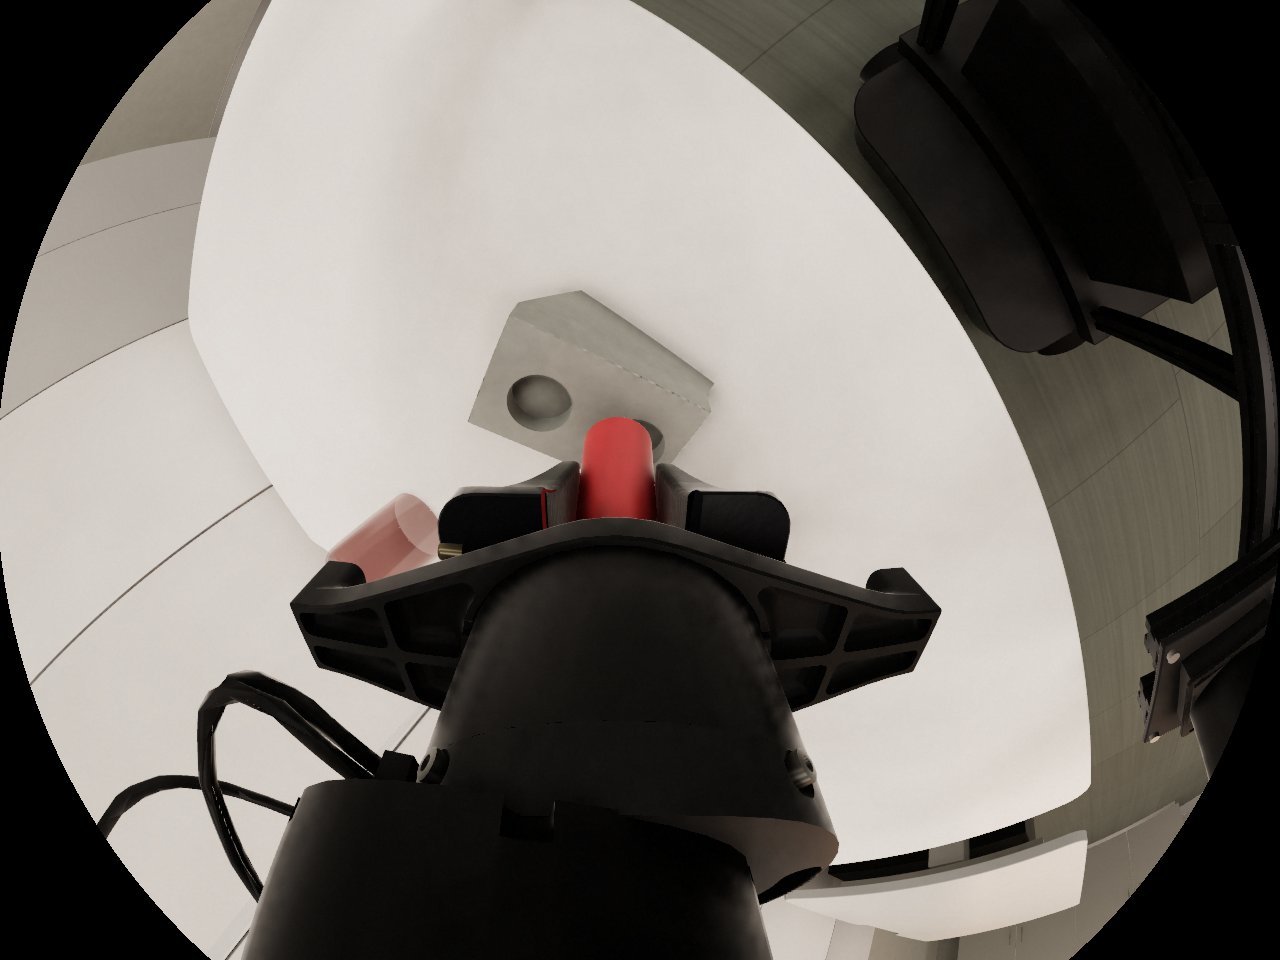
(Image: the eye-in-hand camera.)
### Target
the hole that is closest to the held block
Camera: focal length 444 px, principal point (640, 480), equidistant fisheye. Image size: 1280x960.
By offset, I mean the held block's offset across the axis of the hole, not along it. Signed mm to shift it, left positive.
-6.8 mm
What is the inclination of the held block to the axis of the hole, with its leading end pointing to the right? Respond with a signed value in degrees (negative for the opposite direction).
-1
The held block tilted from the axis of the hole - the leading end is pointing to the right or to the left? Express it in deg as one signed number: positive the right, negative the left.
-1
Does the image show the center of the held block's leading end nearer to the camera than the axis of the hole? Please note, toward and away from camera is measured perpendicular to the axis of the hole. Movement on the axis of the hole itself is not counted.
yes
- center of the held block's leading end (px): (617, 444)
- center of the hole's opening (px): (633, 445)
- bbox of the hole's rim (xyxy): [601, 419, 665, 470]
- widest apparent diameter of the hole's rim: 63 px
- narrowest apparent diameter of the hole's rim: 50 px
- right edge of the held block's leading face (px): (651, 444)
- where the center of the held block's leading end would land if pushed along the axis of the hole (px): (618, 423)
